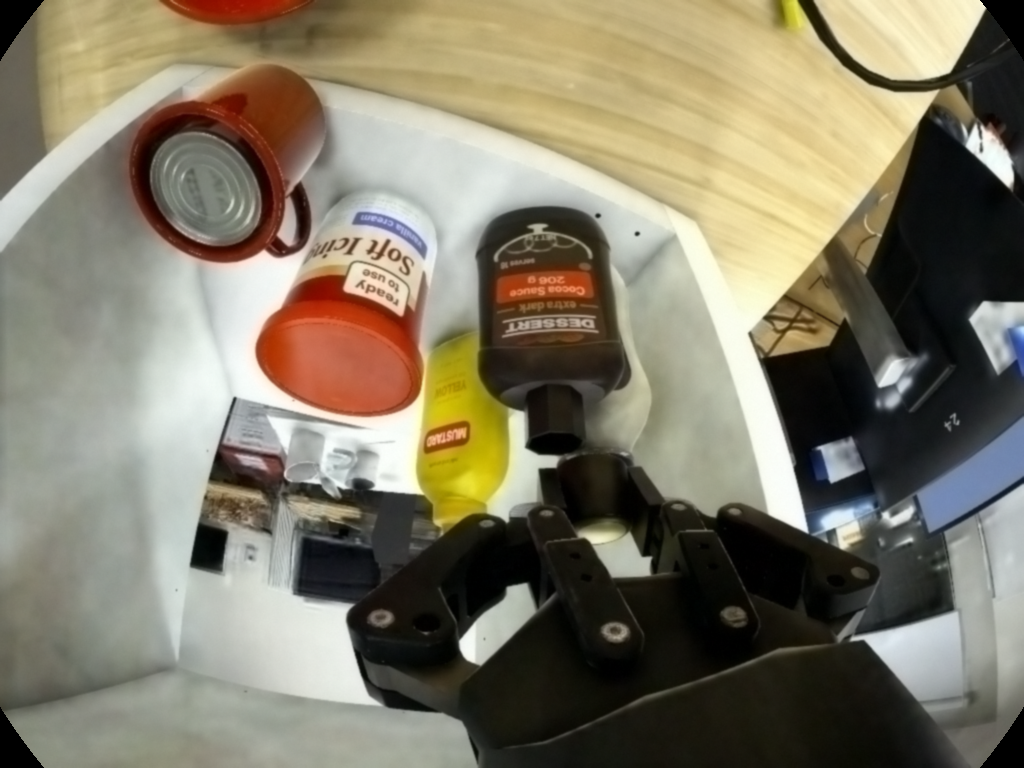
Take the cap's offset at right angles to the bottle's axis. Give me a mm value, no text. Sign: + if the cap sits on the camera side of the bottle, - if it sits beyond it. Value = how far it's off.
-3.6

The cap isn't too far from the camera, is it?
Yes, it is.

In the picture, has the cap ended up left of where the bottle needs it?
No

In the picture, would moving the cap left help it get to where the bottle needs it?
Yes

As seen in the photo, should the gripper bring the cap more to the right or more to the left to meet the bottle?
It should bring it more to the left.

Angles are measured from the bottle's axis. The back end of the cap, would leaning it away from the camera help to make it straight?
Yes

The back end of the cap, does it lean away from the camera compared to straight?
No

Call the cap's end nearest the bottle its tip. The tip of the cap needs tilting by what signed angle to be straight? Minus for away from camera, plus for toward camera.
+13°

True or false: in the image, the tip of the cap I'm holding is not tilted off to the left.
False

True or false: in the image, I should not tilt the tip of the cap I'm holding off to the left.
True
